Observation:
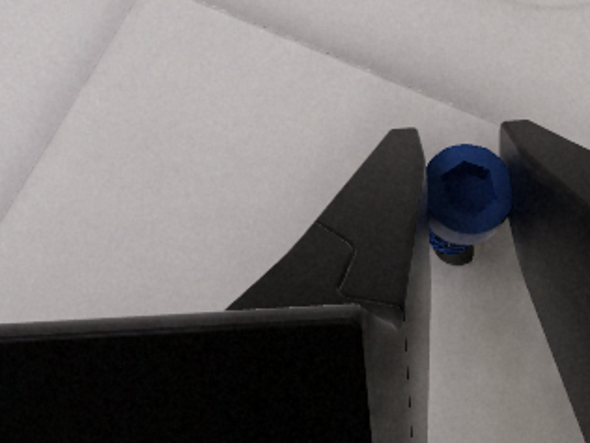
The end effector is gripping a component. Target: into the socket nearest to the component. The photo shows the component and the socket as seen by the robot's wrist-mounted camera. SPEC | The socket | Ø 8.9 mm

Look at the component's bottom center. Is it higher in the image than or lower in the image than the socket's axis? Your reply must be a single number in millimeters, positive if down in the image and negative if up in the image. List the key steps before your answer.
Bottom at (448, 231), socket at (457, 238)
Gap along the axis ≈ 1.5 mm
Pushed straight in, it lands at (448, 232)
Its miss has a component of 6.0 px up in the image
Scale that way ≈ 5.89 px/mm
Offset = 6.0 / 5.89 = 1.0 mm
=> -1.0
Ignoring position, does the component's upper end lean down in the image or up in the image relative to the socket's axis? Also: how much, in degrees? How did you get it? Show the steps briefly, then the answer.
Bottom at (448, 231)
20 mm back along its center line: (462, 201)
If it were straight, that would be at (460, 209)
The difference has a component of 7.5 px up in the image
At about 6.84 px/mm, that's 7.5 / 6.84 = 1.1 mm
Its upper end leans asin(1.1 / 20) = 3° that way, so its bottom points down in the image
=> 3 degrees up
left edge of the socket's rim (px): (431, 238)
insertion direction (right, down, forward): [0.06, 0.37, 0.93]
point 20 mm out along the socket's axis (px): (470, 217)
